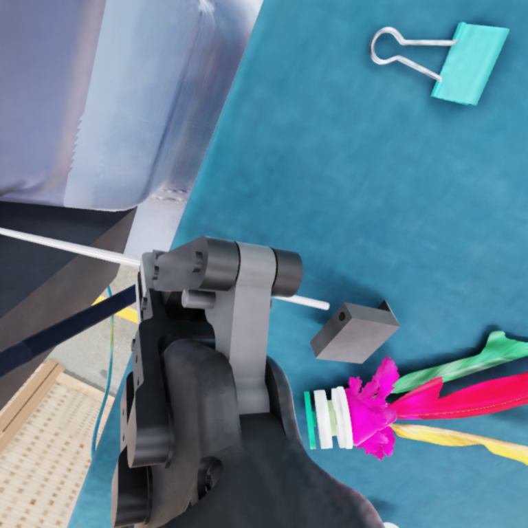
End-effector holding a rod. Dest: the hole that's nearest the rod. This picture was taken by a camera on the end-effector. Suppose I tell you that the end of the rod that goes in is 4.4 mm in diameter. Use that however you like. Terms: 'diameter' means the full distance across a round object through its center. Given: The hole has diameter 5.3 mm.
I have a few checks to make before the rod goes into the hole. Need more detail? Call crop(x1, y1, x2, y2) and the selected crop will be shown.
crop(270, 250, 370, 350)
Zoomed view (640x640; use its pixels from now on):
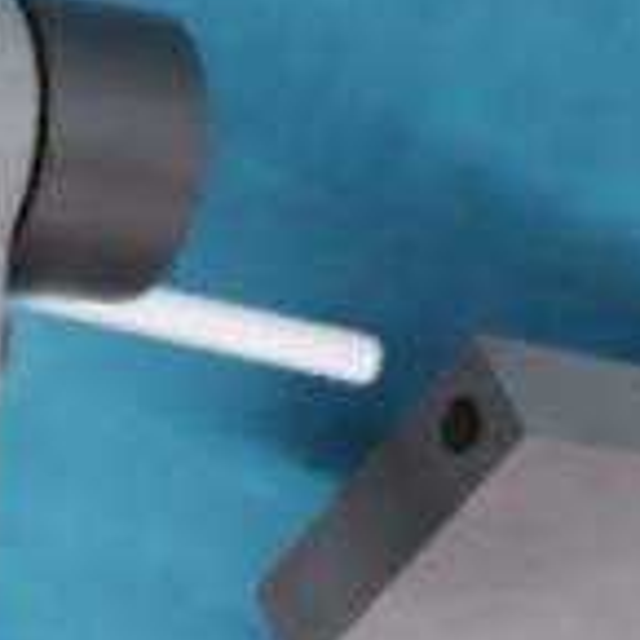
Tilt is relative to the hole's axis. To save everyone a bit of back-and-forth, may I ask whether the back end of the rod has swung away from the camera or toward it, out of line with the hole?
Away
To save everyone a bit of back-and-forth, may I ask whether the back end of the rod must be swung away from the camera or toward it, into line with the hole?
Toward
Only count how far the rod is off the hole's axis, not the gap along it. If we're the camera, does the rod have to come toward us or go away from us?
toward us
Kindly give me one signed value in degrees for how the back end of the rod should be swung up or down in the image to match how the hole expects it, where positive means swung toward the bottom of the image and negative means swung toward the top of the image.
+1.8°
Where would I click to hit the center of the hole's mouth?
(461, 425)
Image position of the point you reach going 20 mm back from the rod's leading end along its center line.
(173, 315)
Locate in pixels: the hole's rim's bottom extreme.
(456, 454)
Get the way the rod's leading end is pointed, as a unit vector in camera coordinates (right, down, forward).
[0.93, 0.24, 0.28]
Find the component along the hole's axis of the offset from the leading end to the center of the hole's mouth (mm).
5.9 mm
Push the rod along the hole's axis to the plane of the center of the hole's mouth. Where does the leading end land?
(421, 371)
